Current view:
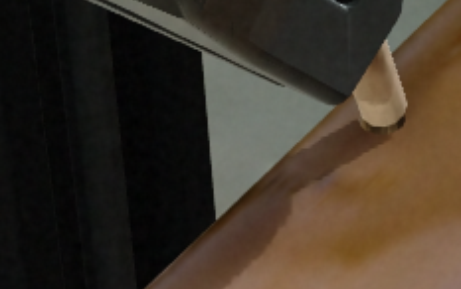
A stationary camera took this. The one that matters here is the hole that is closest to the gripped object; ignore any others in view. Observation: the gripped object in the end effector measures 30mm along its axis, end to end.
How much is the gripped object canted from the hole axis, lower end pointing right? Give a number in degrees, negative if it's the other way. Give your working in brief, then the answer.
Lower end at [384, 110]
10 mm back along its center line: [367, 59]
If it were straight, that would be at [382, 40]
The difference has a component of 15.5 px left
At about 8.74 px/mm, that's 15.5 / 8.74 = 1.8 mm
Its top leans asin(1.8 / 10) = 10° that way, so its lower end points right
So: 10

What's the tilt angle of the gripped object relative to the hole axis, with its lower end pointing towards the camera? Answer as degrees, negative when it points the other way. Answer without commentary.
-16
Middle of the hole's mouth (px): [382, 119]
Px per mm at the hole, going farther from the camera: 5.3
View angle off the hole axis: 52 degrees
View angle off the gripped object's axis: 38 degrees
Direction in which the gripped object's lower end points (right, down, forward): [0.20, 0.50, 0.84]
